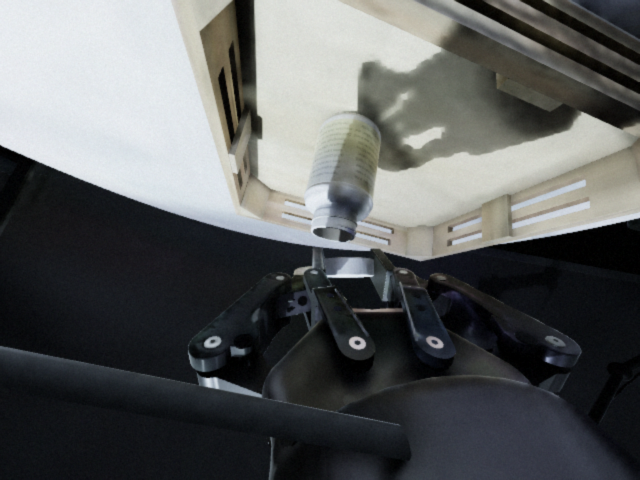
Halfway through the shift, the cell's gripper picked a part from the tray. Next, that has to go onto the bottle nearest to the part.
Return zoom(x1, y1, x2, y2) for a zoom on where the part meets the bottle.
zoom(270, 190, 400, 320)
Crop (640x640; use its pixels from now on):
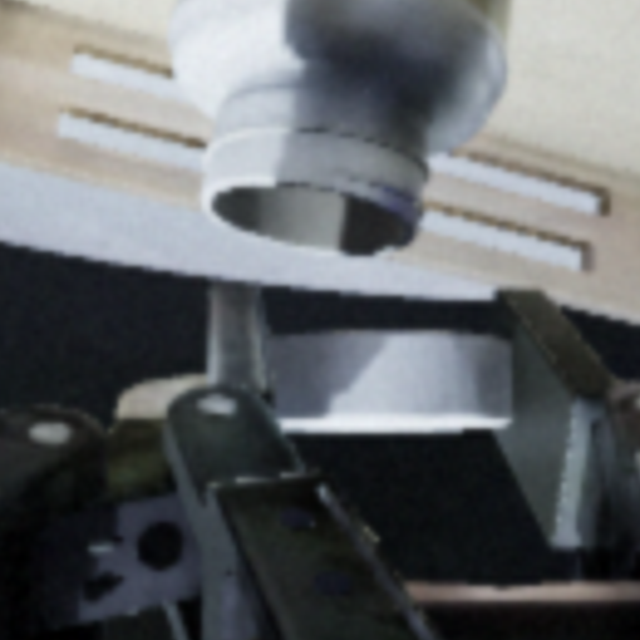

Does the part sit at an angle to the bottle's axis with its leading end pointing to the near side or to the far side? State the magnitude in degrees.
near side, 5 degrees

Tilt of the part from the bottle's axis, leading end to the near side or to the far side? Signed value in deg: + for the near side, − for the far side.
+5

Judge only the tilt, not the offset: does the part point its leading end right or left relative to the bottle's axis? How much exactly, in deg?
left, 10 degrees

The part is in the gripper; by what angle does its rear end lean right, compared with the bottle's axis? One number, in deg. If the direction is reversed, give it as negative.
+10

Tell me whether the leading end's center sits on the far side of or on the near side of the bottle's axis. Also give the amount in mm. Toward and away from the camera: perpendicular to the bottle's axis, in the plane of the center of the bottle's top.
Unclear from this view: probably between 8.0 mm to the near side and 3.0 mm to the far side. I'd look again from closer, or from another side.
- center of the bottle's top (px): (307, 221)
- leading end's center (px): (375, 347)
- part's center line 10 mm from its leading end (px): (377, 415)
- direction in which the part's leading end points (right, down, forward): [0.00, -0.98, 0.20]
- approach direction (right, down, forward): [0.18, -0.94, 0.28]
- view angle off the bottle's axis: 72 degrees
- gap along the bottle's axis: 19.5 mm
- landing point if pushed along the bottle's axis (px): (394, 225)
